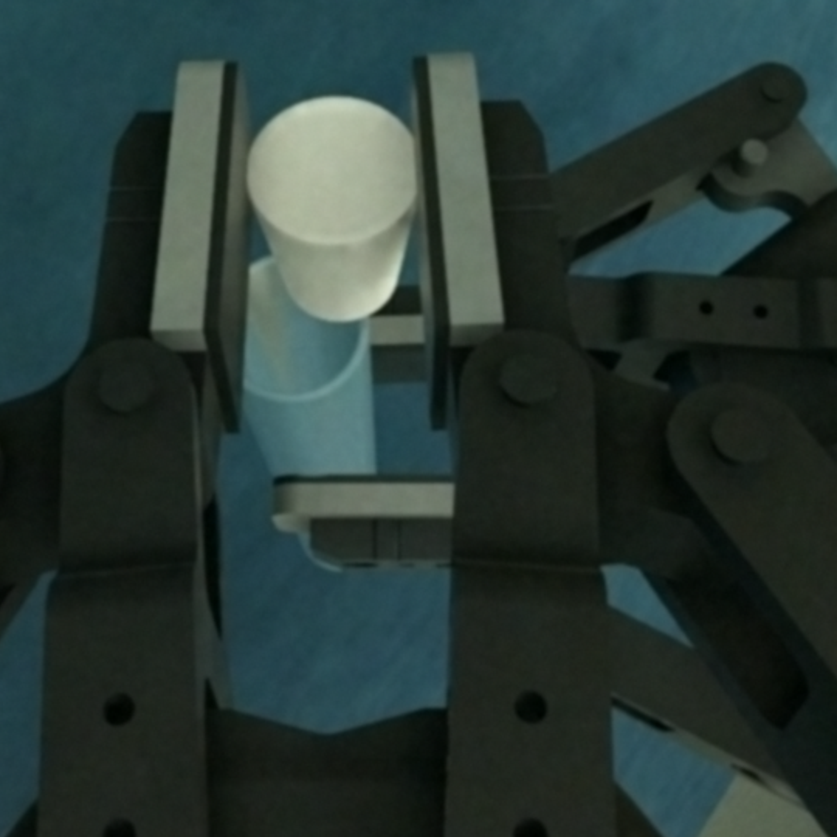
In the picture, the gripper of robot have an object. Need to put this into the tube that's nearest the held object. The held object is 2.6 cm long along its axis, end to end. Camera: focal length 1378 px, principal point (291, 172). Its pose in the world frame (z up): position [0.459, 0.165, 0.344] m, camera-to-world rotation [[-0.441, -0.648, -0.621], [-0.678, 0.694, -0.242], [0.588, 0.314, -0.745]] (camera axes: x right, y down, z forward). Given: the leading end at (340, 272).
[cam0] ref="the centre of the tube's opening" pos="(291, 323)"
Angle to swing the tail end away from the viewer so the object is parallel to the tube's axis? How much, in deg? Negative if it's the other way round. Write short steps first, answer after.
If it were straight, the object would be seen about 19° from end-on
It's seen about 28° from end-on
Its tail end leans 28 - 19 = 9° away from the viewer, so its leading end points toward the viewer
=> -9
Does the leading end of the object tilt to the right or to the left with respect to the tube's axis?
left
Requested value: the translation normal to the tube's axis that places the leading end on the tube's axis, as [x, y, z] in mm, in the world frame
[0.7, 8.8, -1.2]
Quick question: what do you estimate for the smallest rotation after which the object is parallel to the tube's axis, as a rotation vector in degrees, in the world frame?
[-4, -6, 6]
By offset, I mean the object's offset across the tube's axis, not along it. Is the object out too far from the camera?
Yes
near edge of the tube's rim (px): (301, 390)
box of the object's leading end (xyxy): [283, 222, 398, 324]
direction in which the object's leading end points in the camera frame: [0.06, 0.53, 0.84]
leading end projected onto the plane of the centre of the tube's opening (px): (342, 284)
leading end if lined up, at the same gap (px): (288, 312)
